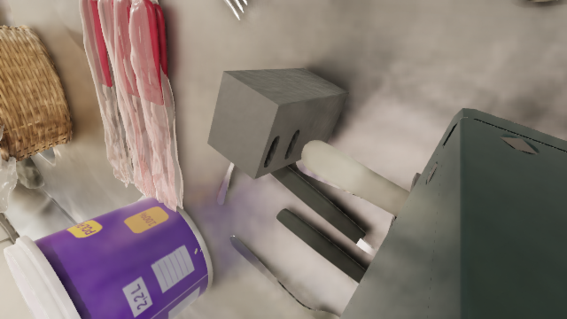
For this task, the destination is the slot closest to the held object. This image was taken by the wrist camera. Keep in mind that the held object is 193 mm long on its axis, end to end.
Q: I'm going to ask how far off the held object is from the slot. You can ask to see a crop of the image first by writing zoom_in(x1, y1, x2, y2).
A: zoom_in(210, 40, 410, 240)
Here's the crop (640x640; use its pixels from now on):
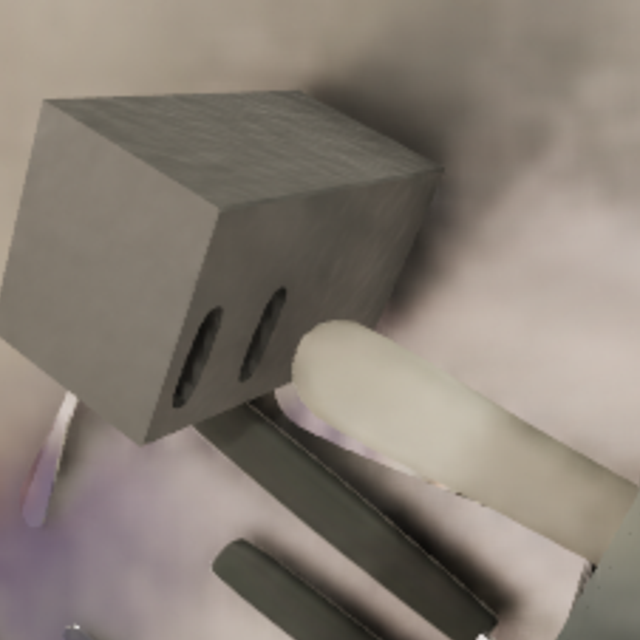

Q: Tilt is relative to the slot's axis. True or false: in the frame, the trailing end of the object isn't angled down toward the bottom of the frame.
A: True

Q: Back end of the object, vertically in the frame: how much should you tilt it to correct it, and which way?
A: 4°, down

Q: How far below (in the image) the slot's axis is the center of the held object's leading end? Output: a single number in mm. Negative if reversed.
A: -1.5

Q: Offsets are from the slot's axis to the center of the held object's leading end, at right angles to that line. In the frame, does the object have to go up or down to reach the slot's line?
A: It has to go down in the frame.
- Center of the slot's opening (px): (262, 335)
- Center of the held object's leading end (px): (297, 349)
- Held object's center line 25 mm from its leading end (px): (420, 417)
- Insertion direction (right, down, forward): [-0.74, -0.53, 0.42]
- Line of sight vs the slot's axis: 65°
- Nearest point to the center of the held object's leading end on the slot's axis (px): (300, 361)
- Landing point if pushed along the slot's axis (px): (259, 324)
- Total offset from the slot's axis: 4.2 mm
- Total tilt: 5°
